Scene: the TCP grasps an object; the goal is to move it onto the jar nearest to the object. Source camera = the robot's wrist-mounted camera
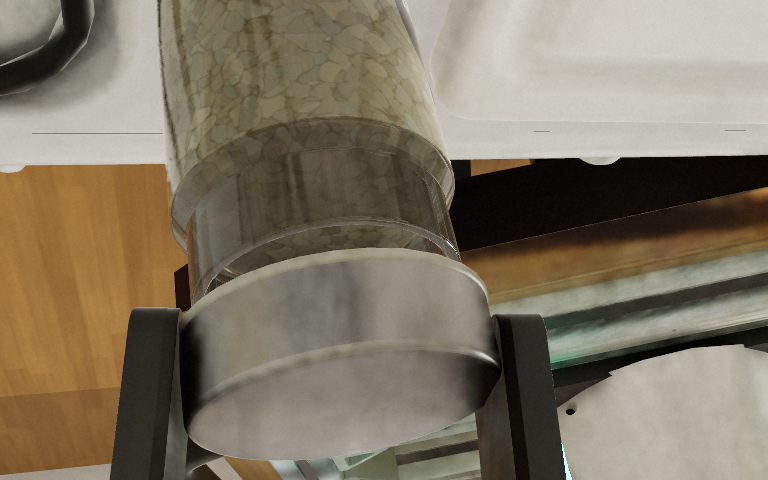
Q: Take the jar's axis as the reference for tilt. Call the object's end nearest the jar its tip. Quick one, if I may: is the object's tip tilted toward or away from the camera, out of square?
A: Toward
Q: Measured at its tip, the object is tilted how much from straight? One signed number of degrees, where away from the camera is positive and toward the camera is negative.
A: -3°
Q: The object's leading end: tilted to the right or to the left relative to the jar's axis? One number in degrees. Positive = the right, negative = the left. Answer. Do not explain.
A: 0
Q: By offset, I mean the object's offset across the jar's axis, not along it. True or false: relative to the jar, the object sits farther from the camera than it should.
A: True
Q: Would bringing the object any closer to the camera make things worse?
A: No
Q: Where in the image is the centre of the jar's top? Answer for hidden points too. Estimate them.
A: (329, 296)
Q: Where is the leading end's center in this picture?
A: (333, 322)
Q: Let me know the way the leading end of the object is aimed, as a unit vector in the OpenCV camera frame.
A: [-0.17, -0.86, 0.47]
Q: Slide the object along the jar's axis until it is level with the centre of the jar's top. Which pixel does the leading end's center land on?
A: (332, 312)
